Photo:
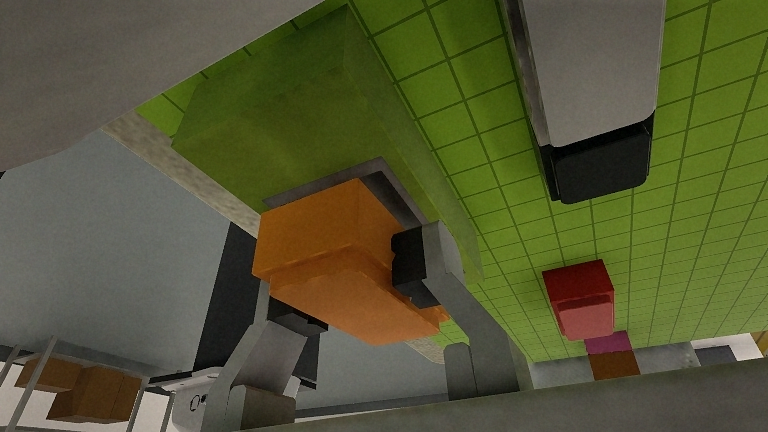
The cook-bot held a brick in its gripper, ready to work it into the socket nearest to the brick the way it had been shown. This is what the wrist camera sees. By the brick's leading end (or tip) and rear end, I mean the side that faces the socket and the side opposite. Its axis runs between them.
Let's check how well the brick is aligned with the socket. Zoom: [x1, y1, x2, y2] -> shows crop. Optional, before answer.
[140, 32, 540, 432]
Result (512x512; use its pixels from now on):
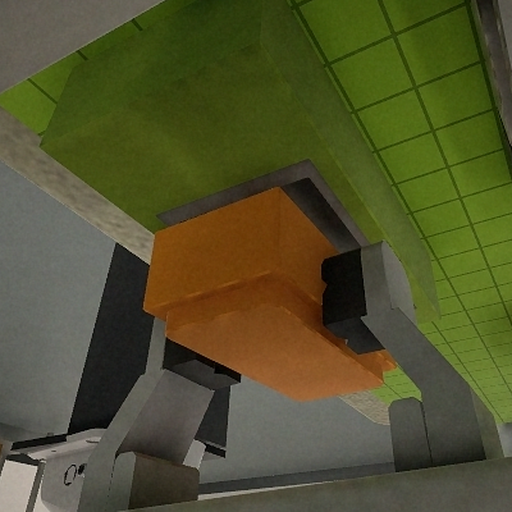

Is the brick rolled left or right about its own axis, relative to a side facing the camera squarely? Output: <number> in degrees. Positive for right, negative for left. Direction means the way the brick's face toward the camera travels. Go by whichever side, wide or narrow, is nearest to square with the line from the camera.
-29
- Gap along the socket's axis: 8 mm
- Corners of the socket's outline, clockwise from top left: x=177, y=223, x=308, y=176, x=404, y=304, x=304, y=327

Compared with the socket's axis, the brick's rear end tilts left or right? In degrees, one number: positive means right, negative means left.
+1

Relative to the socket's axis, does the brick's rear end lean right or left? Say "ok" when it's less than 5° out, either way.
ok
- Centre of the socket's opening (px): x=306, y=269
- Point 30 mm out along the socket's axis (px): x=307, y=372

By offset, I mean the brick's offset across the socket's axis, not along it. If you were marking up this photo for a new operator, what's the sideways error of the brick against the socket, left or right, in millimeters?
Left, 5 mm

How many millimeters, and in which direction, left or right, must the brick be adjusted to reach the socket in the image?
5 mm, right

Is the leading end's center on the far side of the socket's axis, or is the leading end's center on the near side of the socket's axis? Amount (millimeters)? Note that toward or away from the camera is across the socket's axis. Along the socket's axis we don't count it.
Near side, 10 mm

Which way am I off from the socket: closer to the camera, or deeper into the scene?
Closer to the camera.

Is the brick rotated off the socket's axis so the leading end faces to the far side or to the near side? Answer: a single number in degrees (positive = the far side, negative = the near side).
-1
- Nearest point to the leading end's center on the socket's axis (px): x=306, y=292
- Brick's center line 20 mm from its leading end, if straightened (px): x=287, y=347
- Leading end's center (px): x=288, y=274
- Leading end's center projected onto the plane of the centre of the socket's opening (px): x=288, y=249
